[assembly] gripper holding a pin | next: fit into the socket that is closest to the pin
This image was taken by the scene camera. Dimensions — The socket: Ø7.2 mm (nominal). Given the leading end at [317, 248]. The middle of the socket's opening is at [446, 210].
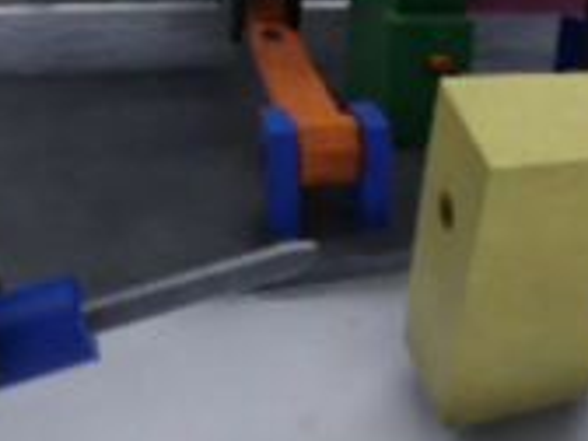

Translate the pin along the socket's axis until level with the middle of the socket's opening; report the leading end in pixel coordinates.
[441, 233]

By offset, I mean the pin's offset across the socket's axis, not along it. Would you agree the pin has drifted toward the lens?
No

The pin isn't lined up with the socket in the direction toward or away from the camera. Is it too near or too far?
Too far

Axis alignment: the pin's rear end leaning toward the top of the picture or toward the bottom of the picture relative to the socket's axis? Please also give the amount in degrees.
9.7 degrees down

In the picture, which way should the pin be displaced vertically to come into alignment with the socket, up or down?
Up

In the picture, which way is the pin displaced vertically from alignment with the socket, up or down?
Down

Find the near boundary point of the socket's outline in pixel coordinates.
[452, 209]

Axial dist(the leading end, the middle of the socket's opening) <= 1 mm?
No

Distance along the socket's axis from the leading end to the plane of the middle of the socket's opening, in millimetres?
23 mm

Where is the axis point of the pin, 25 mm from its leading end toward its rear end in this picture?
[183, 289]
